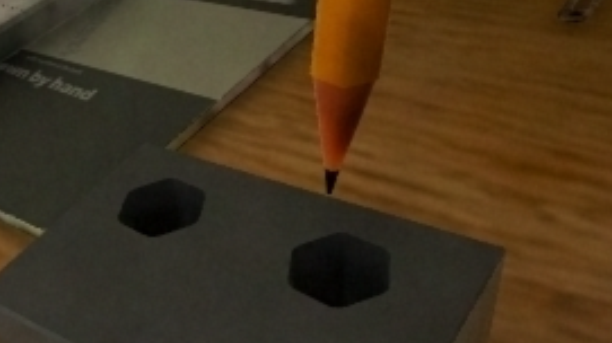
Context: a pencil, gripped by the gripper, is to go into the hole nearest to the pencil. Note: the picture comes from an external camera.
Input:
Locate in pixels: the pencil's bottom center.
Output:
(329, 193)
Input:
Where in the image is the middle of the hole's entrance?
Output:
(339, 268)
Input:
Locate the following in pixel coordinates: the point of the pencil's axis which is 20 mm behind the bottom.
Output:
(348, 41)
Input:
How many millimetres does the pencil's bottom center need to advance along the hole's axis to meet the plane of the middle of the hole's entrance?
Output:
9.4 mm
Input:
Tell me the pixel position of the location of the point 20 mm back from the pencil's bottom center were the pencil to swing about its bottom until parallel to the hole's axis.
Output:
(328, 40)
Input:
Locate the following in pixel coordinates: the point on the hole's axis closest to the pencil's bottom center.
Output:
(339, 209)
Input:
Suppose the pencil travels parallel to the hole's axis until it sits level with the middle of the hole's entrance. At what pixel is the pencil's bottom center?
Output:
(329, 251)
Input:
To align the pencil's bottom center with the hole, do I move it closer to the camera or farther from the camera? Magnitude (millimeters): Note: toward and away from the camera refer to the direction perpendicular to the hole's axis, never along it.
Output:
closer, 3.0 mm
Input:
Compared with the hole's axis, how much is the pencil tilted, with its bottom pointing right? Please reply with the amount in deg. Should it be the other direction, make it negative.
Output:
-5
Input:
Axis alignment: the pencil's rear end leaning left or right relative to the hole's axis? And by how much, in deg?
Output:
right, 5°
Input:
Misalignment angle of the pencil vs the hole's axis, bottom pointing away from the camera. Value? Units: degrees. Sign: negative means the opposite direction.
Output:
1
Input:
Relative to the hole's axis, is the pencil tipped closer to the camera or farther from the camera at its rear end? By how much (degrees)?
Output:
closer, 1°
